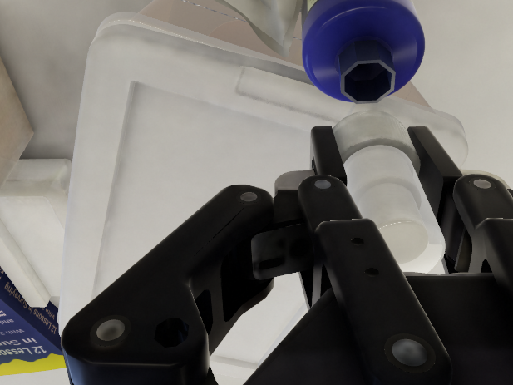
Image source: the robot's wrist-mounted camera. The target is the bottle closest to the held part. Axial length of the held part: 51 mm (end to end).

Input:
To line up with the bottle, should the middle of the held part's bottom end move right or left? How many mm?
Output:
right, 4.1 mm

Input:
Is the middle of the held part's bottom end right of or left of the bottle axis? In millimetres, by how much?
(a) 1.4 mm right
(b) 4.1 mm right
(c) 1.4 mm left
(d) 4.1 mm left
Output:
d

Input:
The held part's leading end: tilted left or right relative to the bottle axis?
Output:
left

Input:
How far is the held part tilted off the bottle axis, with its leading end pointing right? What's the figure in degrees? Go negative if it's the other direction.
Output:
-5

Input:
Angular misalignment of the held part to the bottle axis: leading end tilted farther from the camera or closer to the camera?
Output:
farther

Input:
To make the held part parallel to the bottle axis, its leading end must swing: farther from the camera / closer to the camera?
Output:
closer

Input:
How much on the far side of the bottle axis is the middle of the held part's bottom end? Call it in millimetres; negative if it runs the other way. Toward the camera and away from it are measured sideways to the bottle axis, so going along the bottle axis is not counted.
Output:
-1.7
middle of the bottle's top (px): (367, 82)
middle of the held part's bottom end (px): (366, 146)
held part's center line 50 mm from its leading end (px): (400, 251)
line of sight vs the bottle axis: 36°
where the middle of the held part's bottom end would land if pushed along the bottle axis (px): (356, 81)
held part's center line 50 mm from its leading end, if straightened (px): (387, 276)
